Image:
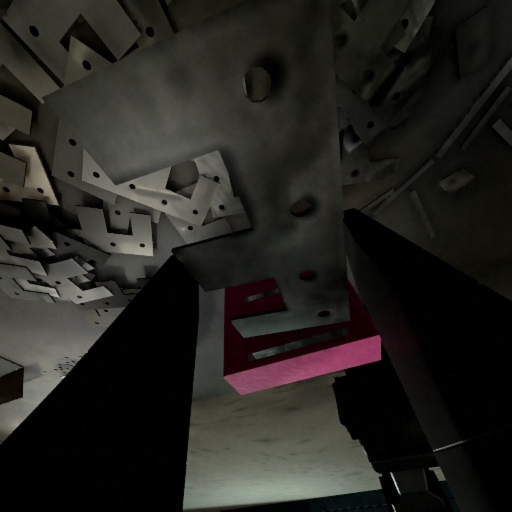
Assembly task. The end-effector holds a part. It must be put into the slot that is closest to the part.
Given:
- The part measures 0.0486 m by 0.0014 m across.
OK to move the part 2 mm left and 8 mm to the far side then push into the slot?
Not yet. Tilt the part's rear end 7° to the far side, pivoting on its leading end. Roll it 7° counterclockwise, as seen from its rear end. Then make that move, and push it straight in.
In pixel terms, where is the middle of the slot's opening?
(296, 344)
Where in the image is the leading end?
(294, 328)
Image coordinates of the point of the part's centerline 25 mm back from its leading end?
(281, 299)
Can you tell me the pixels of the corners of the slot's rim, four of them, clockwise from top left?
(252, 353), (341, 328), (344, 335), (252, 360)
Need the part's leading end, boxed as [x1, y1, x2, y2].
[243, 317, 350, 337]
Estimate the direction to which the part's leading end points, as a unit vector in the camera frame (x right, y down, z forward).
[0.31, 0.65, 0.70]
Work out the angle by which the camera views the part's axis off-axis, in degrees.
27
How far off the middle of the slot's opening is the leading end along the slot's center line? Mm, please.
27 mm
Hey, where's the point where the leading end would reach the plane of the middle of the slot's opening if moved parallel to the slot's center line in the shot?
(306, 355)
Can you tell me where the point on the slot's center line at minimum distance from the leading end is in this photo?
(283, 317)
